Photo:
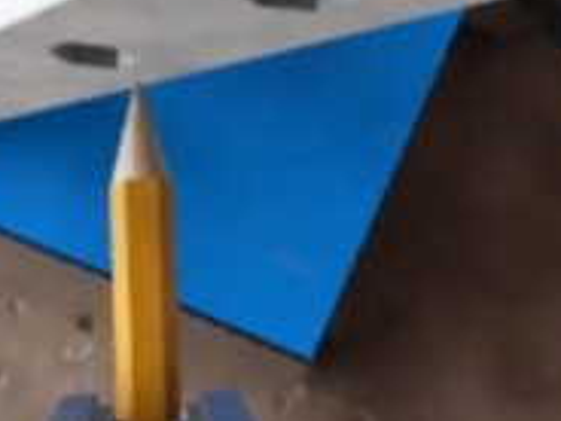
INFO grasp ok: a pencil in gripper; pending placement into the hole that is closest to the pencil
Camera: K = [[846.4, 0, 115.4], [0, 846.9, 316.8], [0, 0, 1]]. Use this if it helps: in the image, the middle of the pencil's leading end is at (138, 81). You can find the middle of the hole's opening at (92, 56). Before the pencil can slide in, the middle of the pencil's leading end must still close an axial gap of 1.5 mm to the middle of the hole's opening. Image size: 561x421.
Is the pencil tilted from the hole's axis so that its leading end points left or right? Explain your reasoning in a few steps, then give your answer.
Leading end at (138, 81)
30 mm back along its center line: (146, 332)
If it were straight, that would be at (109, 330)
The difference has a component of 36.7 px right
At about 8.29 px/mm, that's 36.7 / 8.29 = 4.4 mm
Its back end leans asin(4.4 / 30) = 8° that way, so its leading end points left
Answer: Left

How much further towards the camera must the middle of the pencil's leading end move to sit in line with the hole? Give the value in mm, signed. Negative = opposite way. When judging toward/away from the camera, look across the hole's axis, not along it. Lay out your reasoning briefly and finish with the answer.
Leading end at (138, 81), hole at (92, 56)
Gap along the axis ≈ 1.5 mm
Pushed straight in, it lands at (139, 68)
Its miss has a component of 6.4 px away from the camera
Scale that way ≈ 2.28 px/mm
Offset = 6.4 / 2.28 = 2.8 mm
Answer: 2.8

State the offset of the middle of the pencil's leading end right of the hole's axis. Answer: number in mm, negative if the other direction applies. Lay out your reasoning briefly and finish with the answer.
Leading end at (138, 81), hole at (92, 56)
Gap along the axis ≈ 1.5 mm
Pushed straight in, it lands at (139, 68)
Its miss has a component of 48.2 px right
Scale that way ≈ 8.51 px/mm
Offset = 48.2 / 8.51 = 5.7 mm
Answer: 5.7
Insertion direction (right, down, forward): [0.11, -0.99, -0.03]
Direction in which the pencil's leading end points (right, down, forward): [-0.03, -1.00, -0.03]
